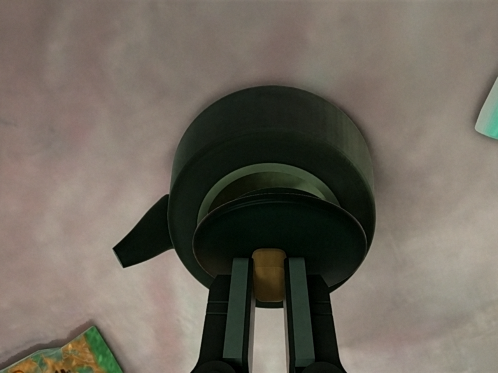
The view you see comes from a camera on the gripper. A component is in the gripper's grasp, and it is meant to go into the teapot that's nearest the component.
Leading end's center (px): (278, 224)
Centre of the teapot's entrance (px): (270, 231)
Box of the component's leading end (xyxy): [221, 186, 336, 254]
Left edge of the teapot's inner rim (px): (205, 230)
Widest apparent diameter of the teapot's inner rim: 130 px
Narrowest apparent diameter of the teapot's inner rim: 112 px
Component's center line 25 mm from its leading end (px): (278, 284)
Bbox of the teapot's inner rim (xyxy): [205, 171, 335, 284]
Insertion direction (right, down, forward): [0.06, -0.42, 0.91]
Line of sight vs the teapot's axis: 31°
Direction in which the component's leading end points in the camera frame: [0.04, -0.75, 0.66]
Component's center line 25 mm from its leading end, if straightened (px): (278, 263)
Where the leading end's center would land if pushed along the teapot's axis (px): (278, 209)

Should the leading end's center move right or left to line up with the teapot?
Left

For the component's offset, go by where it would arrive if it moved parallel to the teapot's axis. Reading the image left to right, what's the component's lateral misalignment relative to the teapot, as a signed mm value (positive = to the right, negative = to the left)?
+3.2 mm

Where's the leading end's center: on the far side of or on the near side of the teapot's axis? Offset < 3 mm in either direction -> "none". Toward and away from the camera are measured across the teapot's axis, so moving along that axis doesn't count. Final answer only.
Near side

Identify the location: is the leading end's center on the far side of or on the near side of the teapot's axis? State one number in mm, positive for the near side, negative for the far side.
10.0

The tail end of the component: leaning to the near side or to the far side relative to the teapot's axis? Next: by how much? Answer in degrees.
Far side, 24°

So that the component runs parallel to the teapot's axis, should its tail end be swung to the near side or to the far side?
Near side
